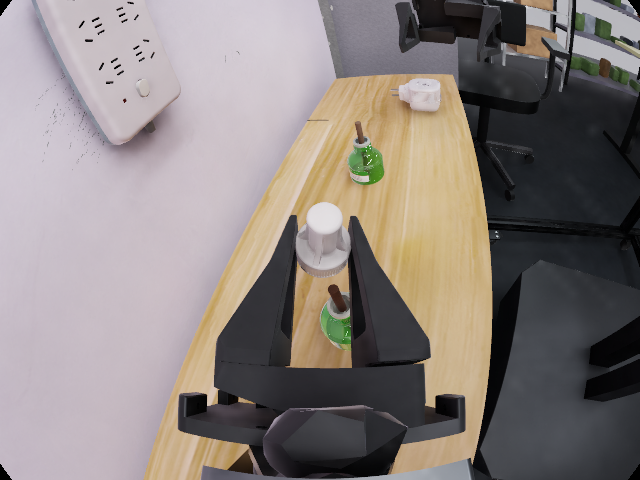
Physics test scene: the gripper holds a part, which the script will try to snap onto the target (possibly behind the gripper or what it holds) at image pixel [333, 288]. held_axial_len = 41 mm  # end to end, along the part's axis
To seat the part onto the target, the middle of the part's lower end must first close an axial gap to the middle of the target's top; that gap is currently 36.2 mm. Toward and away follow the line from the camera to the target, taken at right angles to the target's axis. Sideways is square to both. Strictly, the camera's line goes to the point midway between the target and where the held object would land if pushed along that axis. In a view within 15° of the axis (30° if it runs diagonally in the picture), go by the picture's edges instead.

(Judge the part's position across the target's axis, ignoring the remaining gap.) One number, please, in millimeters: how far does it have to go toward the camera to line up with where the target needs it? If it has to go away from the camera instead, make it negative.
+3.3 mm

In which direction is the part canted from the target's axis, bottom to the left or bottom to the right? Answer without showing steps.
left

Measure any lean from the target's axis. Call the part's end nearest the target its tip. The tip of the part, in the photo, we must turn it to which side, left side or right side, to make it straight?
right

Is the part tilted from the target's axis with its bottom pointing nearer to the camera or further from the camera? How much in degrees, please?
further, 18 degrees

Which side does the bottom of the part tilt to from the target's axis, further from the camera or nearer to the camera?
further

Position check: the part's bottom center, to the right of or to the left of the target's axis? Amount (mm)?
right, 3.7 mm

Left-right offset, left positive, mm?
-3.7 mm

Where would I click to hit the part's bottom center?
(322, 252)

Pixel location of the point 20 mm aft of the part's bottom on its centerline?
(323, 237)

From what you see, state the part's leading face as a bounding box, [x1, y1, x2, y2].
[295, 228, 349, 278]

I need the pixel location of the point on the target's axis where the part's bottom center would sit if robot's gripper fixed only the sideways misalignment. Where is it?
(318, 259)

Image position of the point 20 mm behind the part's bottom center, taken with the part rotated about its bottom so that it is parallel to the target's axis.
(312, 229)

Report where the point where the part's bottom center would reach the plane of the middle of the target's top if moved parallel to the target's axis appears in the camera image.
(336, 282)
